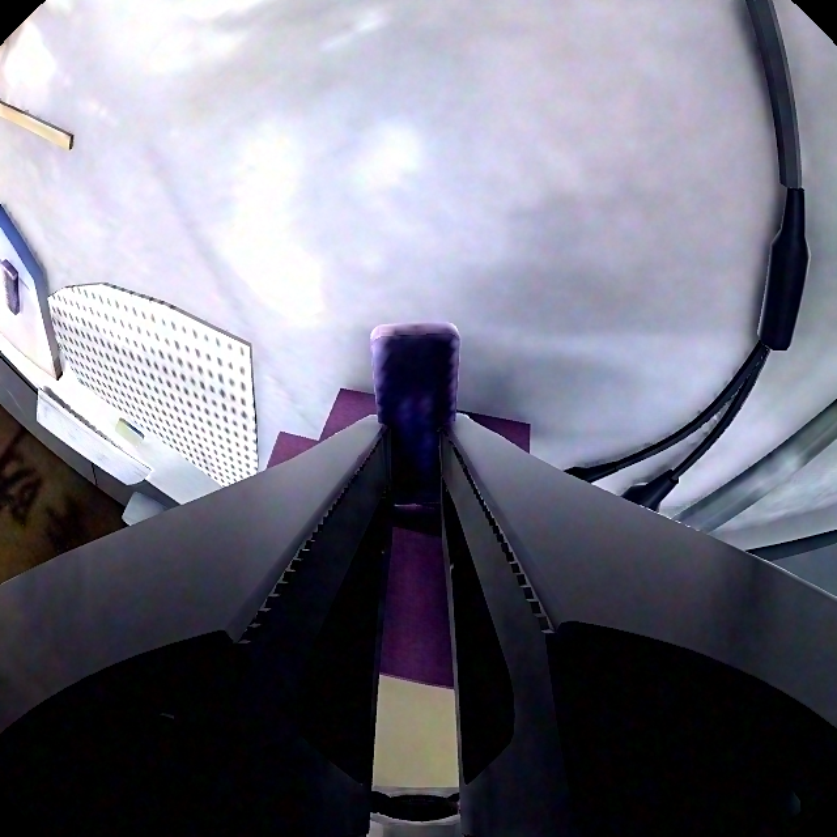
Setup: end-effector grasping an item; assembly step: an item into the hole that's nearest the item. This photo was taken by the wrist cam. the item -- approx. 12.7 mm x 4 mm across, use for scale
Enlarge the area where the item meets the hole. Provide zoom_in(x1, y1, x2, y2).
zoom_in(260, 220, 600, 560)
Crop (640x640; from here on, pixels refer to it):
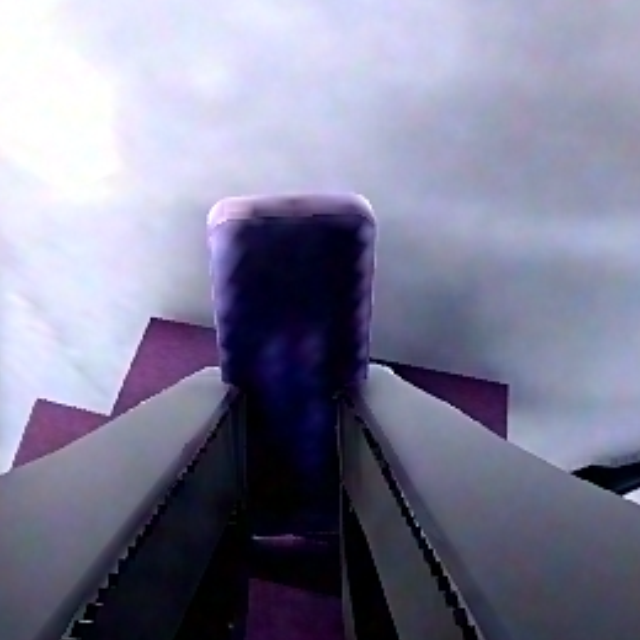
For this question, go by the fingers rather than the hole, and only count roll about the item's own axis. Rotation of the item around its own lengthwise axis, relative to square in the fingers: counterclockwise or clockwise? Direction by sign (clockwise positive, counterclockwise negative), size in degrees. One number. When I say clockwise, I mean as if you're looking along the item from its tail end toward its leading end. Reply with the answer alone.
-4
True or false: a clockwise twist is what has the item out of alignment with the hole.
False
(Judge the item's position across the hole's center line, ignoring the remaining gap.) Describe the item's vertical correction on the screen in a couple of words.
Move it down
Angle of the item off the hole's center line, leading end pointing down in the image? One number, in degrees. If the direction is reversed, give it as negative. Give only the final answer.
24
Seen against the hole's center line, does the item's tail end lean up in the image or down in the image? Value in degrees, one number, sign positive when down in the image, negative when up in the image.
-24
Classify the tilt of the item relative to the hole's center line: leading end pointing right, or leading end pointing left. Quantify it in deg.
right, 1°
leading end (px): (297, 523)
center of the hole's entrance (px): (297, 561)
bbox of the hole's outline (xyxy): [228, 523, 365, 600]
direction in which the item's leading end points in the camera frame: [0.01, 0.75, 0.67]
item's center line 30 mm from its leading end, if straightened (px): (299, 427)
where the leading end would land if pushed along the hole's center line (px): (296, 530)
